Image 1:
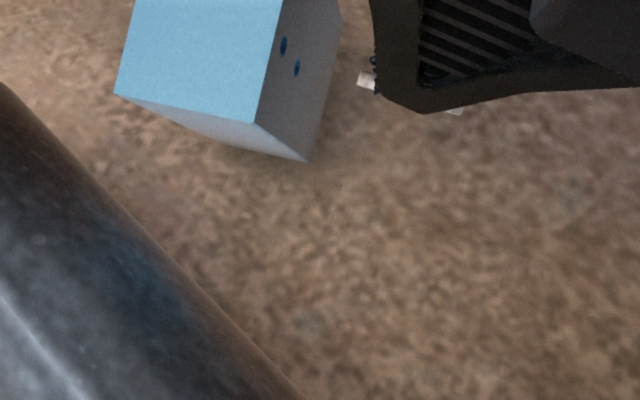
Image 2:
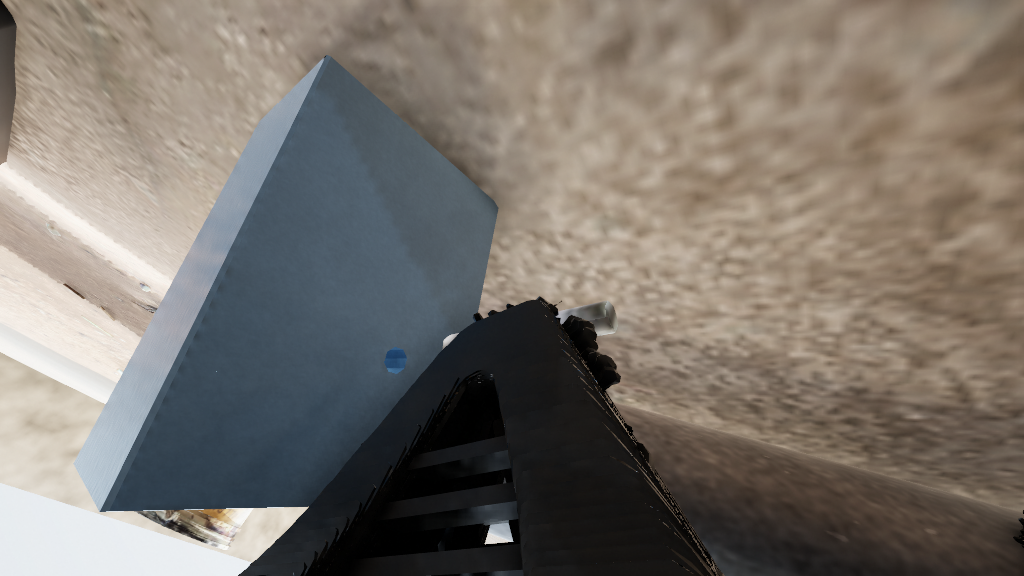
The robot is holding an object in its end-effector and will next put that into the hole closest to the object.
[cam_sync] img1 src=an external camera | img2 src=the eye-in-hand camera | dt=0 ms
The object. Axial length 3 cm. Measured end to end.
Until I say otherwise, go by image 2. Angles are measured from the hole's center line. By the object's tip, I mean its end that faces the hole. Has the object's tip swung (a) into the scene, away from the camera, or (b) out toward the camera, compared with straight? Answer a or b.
b
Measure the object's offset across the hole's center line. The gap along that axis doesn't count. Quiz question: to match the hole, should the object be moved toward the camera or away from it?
Away from it
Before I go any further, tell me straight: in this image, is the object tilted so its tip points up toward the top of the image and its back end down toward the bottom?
No
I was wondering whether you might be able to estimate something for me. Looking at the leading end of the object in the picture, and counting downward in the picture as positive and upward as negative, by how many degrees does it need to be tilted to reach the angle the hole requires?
-7°
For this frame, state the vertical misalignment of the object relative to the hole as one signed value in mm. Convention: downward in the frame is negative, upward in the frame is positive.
+2.1 mm
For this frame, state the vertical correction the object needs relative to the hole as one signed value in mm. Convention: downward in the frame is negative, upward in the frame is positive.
-2.1 mm
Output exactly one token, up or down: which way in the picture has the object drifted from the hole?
up
